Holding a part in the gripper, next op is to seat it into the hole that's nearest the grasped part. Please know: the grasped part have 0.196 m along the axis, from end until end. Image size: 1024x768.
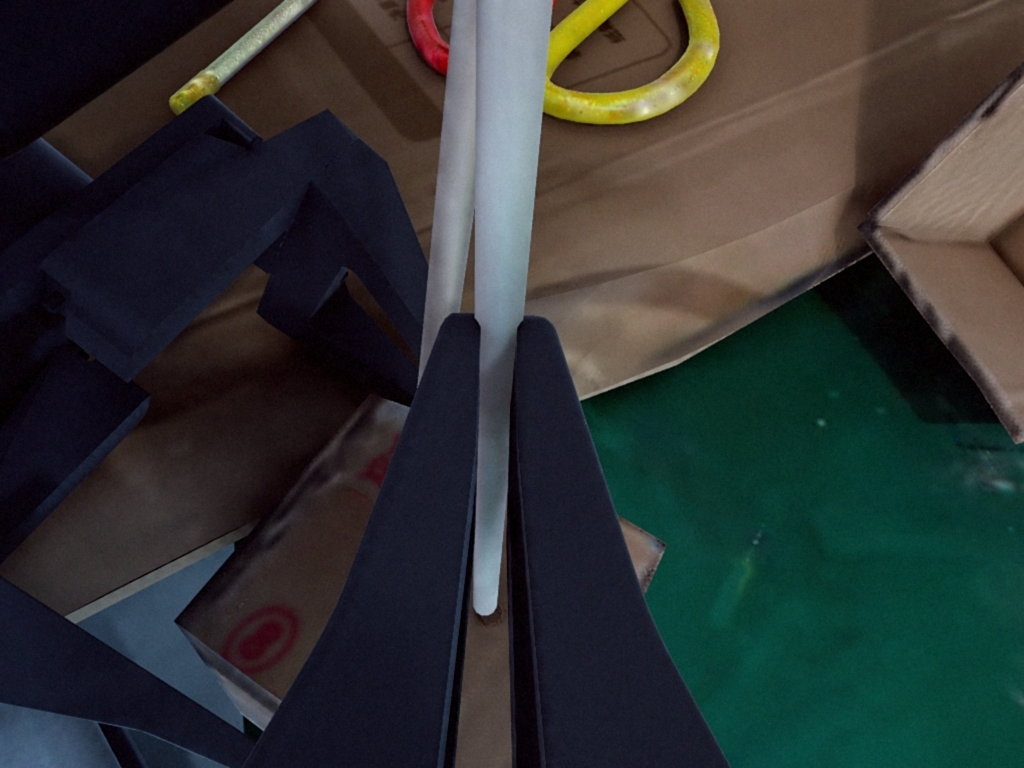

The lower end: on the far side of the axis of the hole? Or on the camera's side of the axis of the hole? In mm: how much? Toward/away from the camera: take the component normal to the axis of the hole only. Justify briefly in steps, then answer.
Lower end at (484, 604), hole at (490, 612)
Gap along the axis ≈ 4.9 mm
Pushed straight in, it lands at (483, 612)
Its miss has a component of 1.7 px towards the camera
Scale that way ≈ 4.76 px/mm
Offset = 1.7 / 4.76 = 0.4 mm
Final answer: 0.4 mm to the camera's side
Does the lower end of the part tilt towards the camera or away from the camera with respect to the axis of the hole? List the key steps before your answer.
If it were straight, the part would be seen about 19° from end-on
It's seen about 14° from end-on
Its top leans 19 - 14 = 5° towards the camera, so its lower end points away from the camera
Final answer: away
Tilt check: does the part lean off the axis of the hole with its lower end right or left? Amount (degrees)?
2 deg right
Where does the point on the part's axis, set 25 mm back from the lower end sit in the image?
(486, 567)
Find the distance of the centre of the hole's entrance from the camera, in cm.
17.9 cm
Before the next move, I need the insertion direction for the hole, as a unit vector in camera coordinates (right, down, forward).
[-0.10, 0.54, 0.83]
